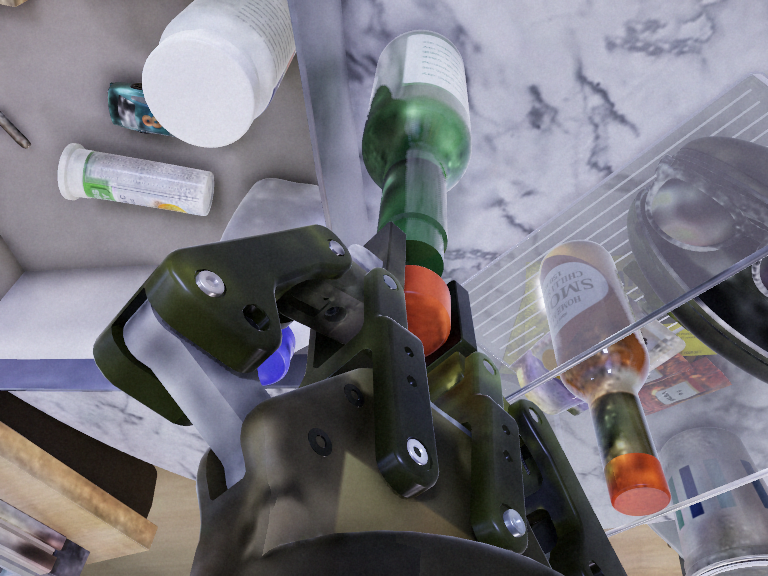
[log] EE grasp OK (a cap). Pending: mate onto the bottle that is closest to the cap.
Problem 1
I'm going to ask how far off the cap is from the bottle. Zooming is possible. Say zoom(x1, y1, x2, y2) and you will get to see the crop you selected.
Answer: zoom(360, 210, 520, 370)
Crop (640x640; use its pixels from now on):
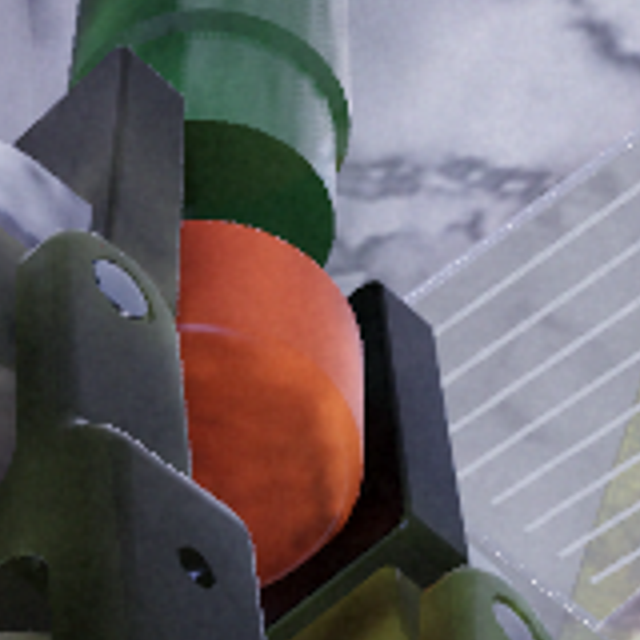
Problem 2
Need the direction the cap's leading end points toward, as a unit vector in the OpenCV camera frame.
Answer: [0.09, -0.54, 0.84]
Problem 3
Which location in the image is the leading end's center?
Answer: (199, 356)
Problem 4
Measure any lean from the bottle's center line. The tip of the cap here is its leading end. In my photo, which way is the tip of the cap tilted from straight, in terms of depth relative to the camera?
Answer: Away from the camera
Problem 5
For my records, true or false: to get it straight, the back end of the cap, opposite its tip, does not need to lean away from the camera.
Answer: False
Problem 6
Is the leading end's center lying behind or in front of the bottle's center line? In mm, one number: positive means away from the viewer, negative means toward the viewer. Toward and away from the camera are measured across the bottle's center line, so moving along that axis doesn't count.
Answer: 0.1
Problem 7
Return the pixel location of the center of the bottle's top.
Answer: (201, 227)
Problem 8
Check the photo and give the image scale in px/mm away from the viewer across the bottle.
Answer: 9.2
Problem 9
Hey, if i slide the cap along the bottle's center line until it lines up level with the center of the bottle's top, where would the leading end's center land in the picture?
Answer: (205, 228)
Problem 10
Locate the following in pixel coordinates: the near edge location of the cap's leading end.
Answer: (207, 216)
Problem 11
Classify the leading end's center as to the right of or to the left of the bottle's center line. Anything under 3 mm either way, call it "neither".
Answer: neither
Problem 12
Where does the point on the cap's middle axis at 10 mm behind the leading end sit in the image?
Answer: (192, 429)
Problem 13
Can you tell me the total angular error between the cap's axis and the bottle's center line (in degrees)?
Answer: 8°
